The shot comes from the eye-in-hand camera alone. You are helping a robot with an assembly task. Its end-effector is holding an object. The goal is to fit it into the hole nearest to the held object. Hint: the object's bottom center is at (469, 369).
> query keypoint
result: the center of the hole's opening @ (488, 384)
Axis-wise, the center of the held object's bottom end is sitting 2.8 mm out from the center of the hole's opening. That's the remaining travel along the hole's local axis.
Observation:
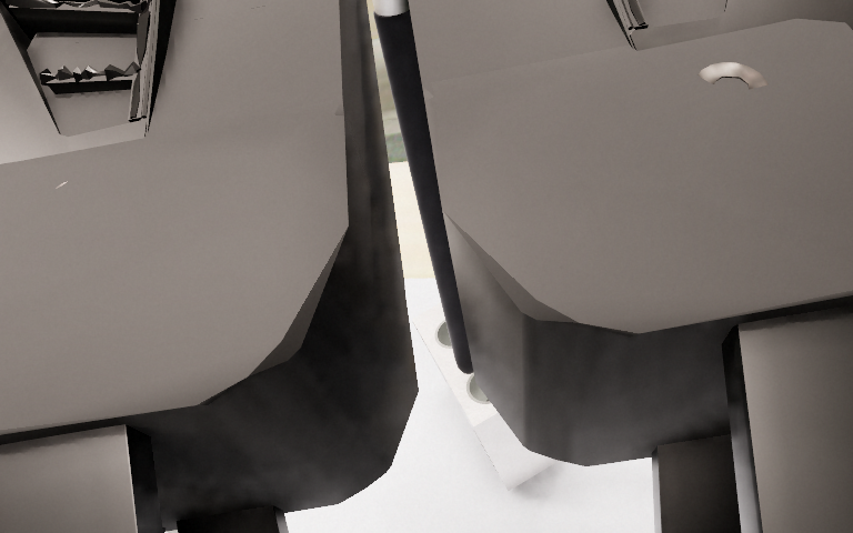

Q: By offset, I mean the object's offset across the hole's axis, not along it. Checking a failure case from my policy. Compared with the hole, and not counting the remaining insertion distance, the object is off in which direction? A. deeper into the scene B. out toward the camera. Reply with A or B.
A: A

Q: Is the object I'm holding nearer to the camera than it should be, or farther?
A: It's farther than it should be.

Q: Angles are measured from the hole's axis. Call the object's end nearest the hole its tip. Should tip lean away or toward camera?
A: toward

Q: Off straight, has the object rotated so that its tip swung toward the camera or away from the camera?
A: Away from the camera
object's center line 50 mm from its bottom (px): (441, 234)
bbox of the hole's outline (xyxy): [469, 367, 507, 401]
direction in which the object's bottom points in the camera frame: [0.16, 0.69, 0.70]
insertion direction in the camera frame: [0.32, 0.67, 0.67]
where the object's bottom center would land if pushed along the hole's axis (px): (472, 375)
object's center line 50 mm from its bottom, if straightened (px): (404, 239)
